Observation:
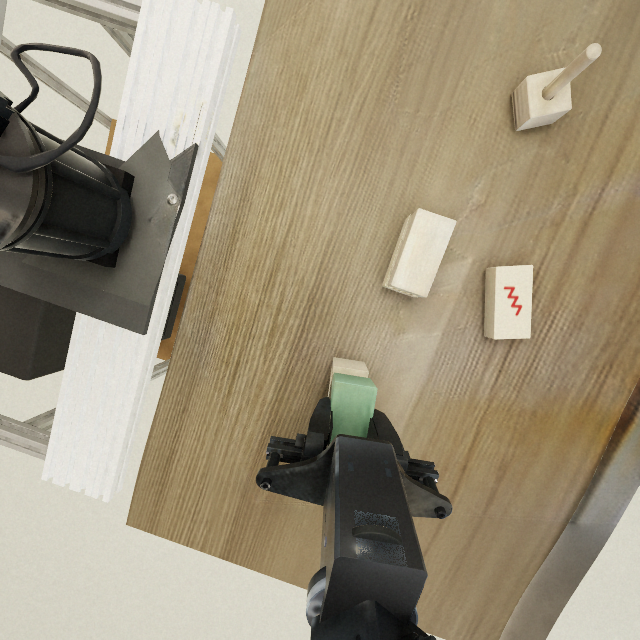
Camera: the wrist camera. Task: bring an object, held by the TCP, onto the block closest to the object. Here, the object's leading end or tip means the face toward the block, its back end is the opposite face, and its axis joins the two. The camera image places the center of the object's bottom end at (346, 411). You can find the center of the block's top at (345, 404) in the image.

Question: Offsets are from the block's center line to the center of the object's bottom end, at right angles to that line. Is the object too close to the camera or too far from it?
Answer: Too far

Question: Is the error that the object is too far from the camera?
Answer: Yes

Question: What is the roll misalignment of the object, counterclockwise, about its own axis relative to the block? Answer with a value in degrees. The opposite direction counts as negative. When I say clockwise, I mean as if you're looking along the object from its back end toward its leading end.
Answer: 0

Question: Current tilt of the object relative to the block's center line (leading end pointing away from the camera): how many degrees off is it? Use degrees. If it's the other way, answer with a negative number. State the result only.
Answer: 5

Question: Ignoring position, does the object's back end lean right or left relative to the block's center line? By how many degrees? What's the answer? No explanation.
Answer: 2° right
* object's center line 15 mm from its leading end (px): (347, 419)
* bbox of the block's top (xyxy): [321, 365, 369, 442]
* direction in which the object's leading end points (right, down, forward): [0.03, -0.04, 1.00]
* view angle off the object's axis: 22°
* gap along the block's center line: 3.8 mm
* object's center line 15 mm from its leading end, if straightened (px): (347, 420)
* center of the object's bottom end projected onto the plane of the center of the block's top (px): (345, 409)
